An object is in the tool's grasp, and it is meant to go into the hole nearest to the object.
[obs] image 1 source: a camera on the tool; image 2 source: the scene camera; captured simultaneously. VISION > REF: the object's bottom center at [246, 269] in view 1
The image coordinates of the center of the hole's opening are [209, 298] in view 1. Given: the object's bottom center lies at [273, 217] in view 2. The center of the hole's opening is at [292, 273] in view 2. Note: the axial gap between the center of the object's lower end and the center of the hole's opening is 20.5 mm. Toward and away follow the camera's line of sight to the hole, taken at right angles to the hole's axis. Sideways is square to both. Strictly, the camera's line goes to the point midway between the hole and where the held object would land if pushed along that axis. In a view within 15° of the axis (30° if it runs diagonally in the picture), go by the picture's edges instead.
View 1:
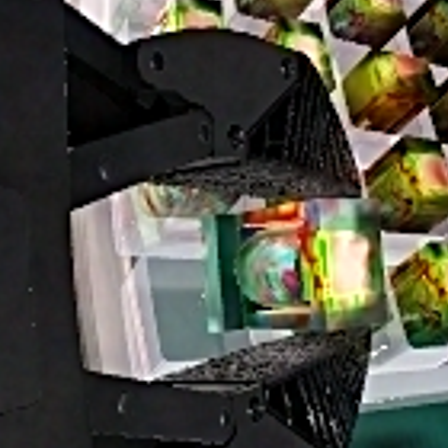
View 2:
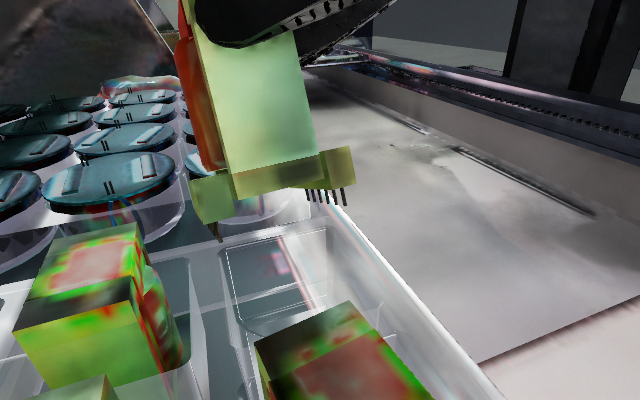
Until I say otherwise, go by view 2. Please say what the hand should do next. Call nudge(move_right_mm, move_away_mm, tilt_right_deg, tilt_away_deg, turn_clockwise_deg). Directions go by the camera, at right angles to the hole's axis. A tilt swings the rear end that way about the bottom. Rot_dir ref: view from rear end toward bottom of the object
nudge(3.8, 1.1, 7, -23, 7)
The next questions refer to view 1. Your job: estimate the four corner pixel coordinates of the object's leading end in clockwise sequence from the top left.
[198, 228], [285, 223], [291, 307], [206, 319]
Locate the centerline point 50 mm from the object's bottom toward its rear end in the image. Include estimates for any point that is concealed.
[348, 262]
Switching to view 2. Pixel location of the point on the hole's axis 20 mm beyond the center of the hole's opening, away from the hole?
[287, 215]
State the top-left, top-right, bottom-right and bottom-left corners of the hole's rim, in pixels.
[216, 249], [332, 224], [388, 303], [230, 351]
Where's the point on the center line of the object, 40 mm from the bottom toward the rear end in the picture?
[234, 60]
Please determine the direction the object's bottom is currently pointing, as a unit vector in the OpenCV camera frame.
[0.21, 0.97, 0.14]
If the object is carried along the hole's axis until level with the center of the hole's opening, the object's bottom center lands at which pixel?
[280, 278]
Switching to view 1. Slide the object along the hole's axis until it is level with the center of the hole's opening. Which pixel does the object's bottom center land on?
[220, 297]
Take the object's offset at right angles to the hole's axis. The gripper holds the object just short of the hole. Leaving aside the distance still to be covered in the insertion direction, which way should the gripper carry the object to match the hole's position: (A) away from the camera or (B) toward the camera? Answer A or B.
B
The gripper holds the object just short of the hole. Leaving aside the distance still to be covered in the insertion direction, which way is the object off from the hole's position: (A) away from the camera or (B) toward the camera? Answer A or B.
A
